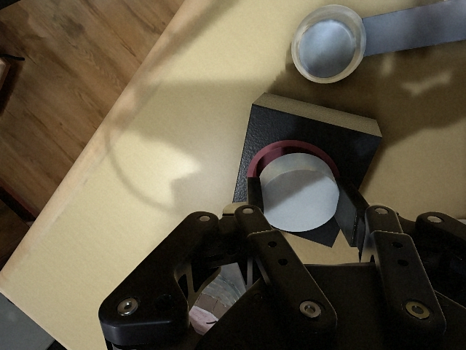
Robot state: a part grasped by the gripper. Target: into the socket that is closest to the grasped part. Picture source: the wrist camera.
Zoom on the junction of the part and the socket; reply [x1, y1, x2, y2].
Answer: [230, 90, 420, 280]
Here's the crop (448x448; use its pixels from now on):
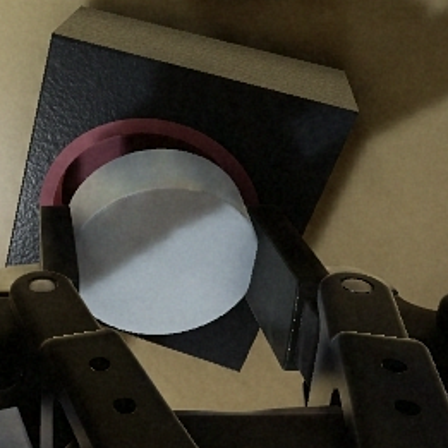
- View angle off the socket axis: 29°
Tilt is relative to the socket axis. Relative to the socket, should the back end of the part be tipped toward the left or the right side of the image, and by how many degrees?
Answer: Toward the left side, 16 degrees
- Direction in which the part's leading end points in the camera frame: [0.05, -0.56, 0.83]
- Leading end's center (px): x=153, y=225
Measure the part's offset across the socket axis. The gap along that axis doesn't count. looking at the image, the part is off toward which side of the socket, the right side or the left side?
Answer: the right side
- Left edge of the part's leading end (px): x=66, y=213
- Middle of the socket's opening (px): x=145, y=222
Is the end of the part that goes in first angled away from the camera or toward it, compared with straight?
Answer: toward
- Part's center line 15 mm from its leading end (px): x=161, y=262
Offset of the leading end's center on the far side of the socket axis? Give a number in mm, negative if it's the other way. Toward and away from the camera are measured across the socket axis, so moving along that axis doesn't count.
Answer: -3.6
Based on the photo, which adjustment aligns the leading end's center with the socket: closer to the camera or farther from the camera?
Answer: Farther
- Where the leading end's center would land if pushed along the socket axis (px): x=156, y=212
